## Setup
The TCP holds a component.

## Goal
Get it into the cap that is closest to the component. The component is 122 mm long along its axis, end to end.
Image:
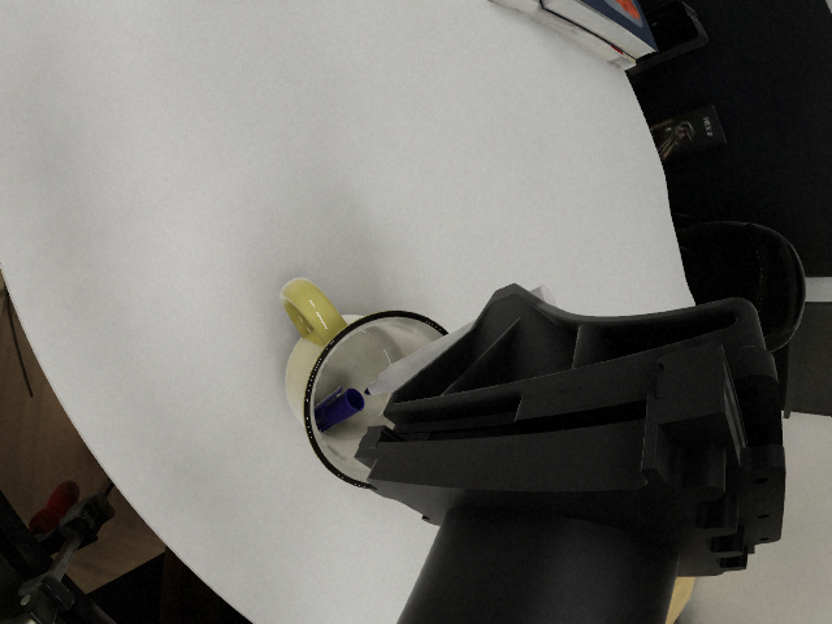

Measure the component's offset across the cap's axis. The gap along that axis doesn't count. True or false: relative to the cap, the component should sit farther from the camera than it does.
True
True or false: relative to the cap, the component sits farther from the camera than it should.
False
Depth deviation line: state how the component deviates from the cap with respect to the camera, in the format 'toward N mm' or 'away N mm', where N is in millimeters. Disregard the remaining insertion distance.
toward 4.4 mm
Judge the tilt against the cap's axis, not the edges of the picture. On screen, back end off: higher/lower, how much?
Lower, 5°
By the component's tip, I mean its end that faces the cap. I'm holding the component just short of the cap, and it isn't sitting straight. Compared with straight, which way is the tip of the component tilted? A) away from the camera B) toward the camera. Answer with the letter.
A
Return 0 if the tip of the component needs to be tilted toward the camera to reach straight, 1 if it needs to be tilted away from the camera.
0
